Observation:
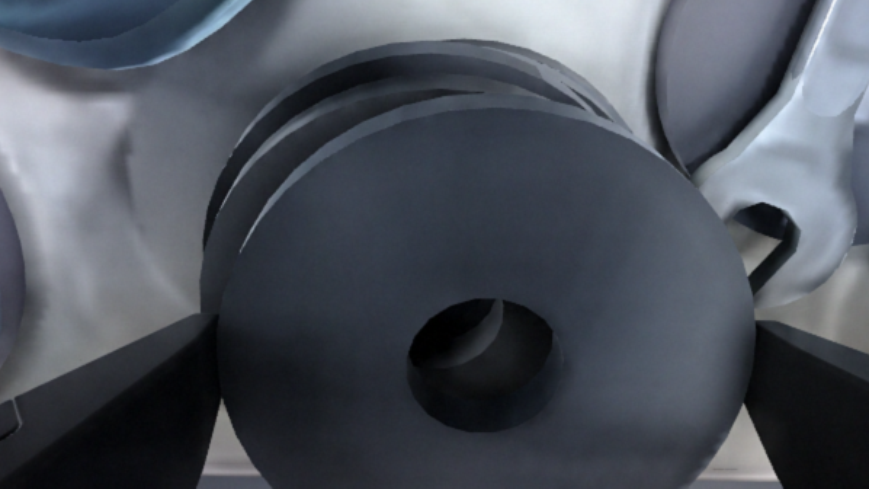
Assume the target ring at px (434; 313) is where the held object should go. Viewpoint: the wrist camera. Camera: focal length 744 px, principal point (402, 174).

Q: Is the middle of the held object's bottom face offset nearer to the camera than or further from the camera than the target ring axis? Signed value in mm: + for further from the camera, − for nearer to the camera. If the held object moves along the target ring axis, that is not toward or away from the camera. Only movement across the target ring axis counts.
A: -0.4
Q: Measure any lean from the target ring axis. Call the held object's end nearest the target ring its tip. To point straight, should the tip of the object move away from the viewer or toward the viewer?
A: toward
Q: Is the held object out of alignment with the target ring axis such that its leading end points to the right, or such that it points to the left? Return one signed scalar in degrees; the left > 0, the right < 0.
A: 1
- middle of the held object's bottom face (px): (479, 338)
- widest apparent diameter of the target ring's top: 473 px
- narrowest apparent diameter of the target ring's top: 397 px
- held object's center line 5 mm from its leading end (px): (482, 357)
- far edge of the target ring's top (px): (455, 487)
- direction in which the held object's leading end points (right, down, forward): [0.00, -0.33, 0.94]
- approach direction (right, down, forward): [0.00, -0.41, 0.91]
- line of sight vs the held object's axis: 32 degrees
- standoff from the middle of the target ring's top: 7.9 mm
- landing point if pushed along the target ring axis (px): (474, 307)
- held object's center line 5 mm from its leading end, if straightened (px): (482, 360)
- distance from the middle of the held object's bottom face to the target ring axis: 6.4 mm
